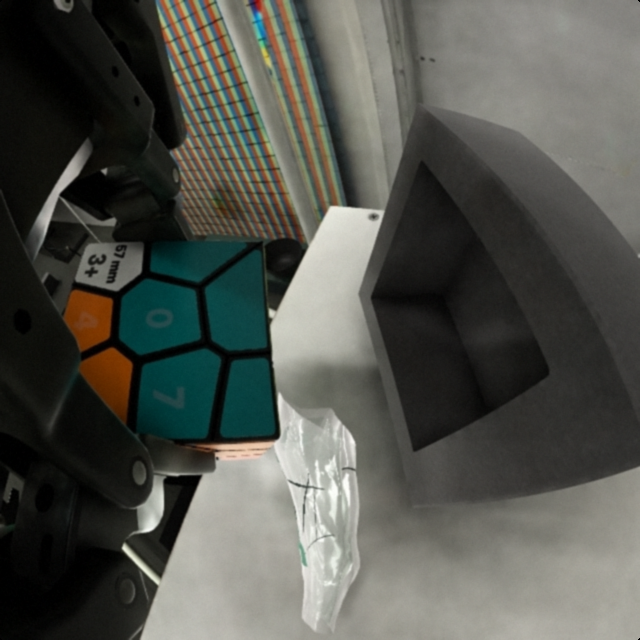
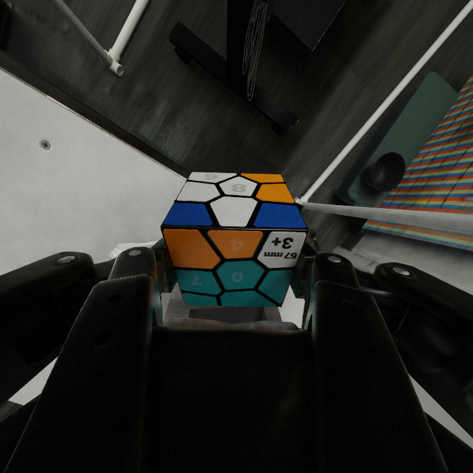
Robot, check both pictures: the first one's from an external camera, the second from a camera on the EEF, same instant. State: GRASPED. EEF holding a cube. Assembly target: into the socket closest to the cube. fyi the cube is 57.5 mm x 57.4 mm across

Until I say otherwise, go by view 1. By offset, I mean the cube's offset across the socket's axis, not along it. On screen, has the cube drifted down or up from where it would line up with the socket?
Down
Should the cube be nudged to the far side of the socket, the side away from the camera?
No
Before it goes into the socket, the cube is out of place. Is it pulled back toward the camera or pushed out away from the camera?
Pushed out
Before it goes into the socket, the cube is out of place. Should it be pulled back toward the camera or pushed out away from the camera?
Pulled back
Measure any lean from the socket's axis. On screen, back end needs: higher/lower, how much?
Lower, 3°
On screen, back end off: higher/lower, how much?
Higher, 3°
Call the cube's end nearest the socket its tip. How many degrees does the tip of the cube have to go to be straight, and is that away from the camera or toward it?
7°, toward the camera
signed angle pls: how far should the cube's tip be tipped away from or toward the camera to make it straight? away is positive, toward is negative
-7°
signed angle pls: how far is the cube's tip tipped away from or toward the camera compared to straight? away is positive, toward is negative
+7°
